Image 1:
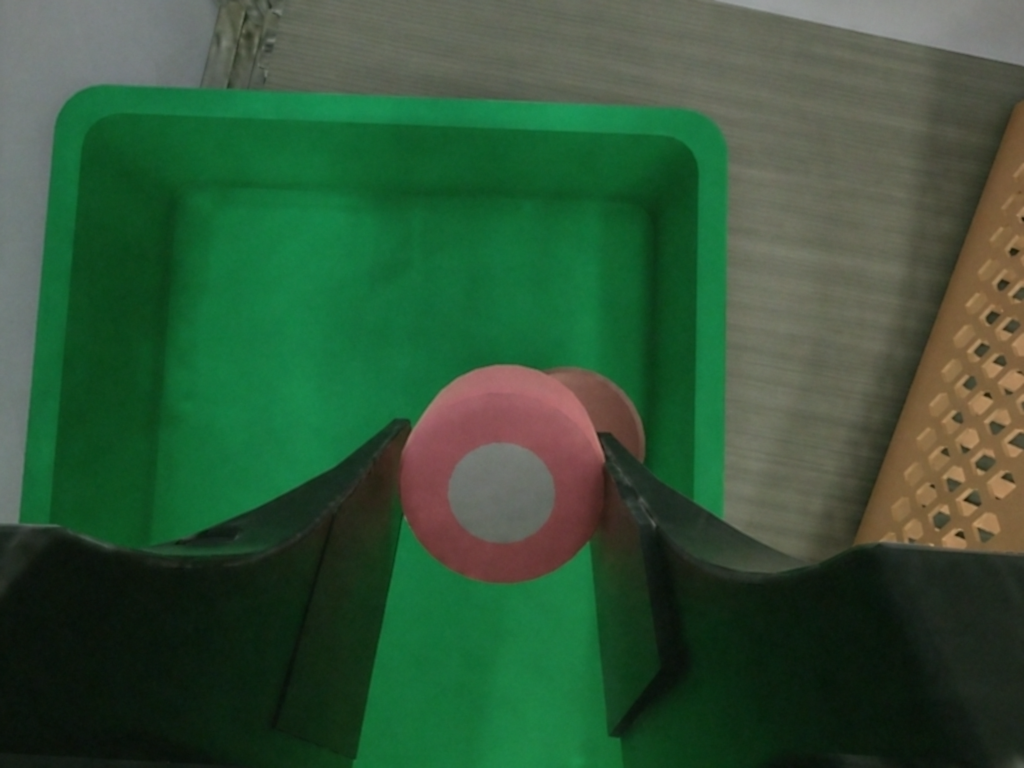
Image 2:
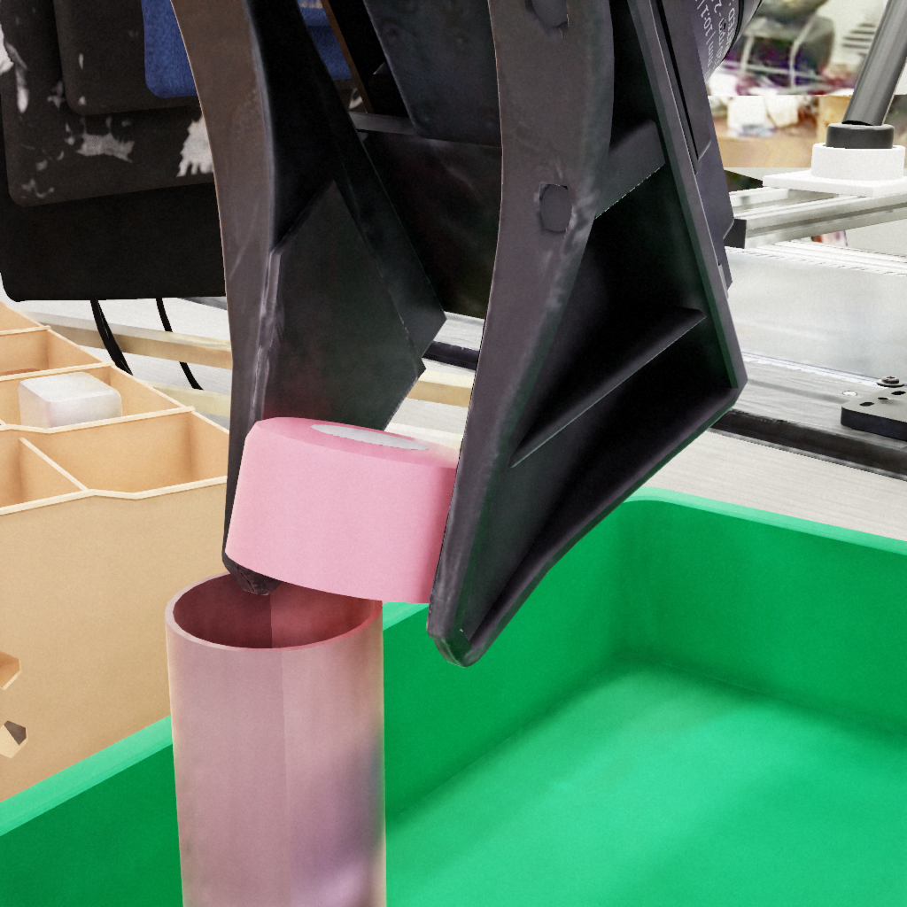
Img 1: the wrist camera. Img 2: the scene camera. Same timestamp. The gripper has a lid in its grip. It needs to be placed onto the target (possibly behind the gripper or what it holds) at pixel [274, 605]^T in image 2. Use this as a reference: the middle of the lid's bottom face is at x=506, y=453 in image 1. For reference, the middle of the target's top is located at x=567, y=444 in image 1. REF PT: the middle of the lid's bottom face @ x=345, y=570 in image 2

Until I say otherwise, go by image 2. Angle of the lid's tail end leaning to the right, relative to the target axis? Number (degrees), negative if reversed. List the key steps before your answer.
Leading end at x=345, y=570
20 mm back along its center line: x=365, y=464
If it were straight, that would be at x=342, y=466
The difference has a component of 23.2 px to the right
At about 5.53 px/mm, that's 23.2 / 5.53 = 4.2 mm
Its tail end leans asin(4.2 / 20) = 12° that way, so its leading end points to the left
Final answer: 12
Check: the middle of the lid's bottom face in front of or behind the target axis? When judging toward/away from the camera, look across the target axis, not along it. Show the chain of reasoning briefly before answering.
Leading end at x=345, y=570, target at x=274, y=605
Gap along the axis ≈ 10.3 mm
Pushed straight on, it lands at x=346, y=621
Its miss has a component of 19.4 px toward the viewer
Scale that way ≈ 2.15 px/mm
Offset = 19.4 / 2.15 = 9.0 mm
Final answer: In front
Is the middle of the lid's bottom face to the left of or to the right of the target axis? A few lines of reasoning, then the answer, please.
Leading end at x=345, y=570, target at x=274, y=605
Gap along the axis ≈ 10.3 mm
Pushed straight on, it lands at x=346, y=621
Its miss has a component of 71.2 px to the right
Scale that way ≈ 5.33 px/mm
Offset = 71.2 / 5.33 = 13.4 mm
Final answer: Right
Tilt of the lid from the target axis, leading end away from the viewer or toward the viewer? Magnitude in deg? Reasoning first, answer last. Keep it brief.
If it were straight, the lid would be seen about 68° from end-on
It's seen about 79° from end-on
Its tail end leans 79 - 68 = 11° away from the viewer, so its leading end points toward the viewer
Final answer: Toward, 11°
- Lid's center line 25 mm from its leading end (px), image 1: x=501, y=493
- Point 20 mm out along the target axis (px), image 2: x=270, y=506
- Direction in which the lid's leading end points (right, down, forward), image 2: [-0.19, 0.98, 0.09]
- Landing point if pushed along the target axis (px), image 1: x=506, y=451
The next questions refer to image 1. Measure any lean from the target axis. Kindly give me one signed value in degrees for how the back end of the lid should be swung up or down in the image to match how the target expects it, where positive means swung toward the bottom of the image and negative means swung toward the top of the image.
-16°
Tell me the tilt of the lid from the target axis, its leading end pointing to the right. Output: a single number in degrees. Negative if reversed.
2
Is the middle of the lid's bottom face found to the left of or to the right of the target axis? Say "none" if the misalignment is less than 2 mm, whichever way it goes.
Left
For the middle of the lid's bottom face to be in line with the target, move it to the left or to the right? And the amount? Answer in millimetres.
Right, 16.0 mm
